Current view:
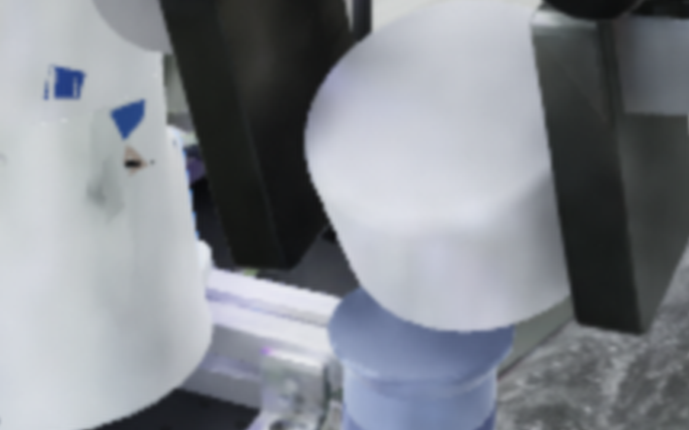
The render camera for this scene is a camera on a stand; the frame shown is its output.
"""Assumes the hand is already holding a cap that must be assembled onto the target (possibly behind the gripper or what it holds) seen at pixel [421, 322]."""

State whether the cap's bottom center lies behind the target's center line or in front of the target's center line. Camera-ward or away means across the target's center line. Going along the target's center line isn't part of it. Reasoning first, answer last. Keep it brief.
Bottom at (484, 206), target at (421, 322)
Gap along the axis ≈ 11.6 mm
Pushed straight on, it lands at (481, 297)
Its miss has a component of 26.5 px away from the viewer
Scale that way ≈ 5.07 px/mm
Offset = 26.5 / 5.07 = 5.2 mm
So: Behind
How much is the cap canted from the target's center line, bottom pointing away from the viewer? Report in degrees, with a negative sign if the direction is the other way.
+23
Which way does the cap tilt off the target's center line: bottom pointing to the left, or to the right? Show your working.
Bottom at (484, 206)
10 mm back along its center line: (463, 150)
If it were straight, that would be at (486, 125)
The difference has a component of 22.8 px to the left
At about 9.27 px/mm, that's 22.8 / 9.27 = 2.5 mm
Its rear end leans asin(2.5 / 10) = 14° that way, so its bottom points to the right
So: Right
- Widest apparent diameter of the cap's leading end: 289 px
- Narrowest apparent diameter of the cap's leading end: 227 px
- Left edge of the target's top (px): (326, 321)
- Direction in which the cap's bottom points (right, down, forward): [0.22, 0.72, 0.66]
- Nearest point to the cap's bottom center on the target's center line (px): (422, 229)
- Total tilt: 27 degrees
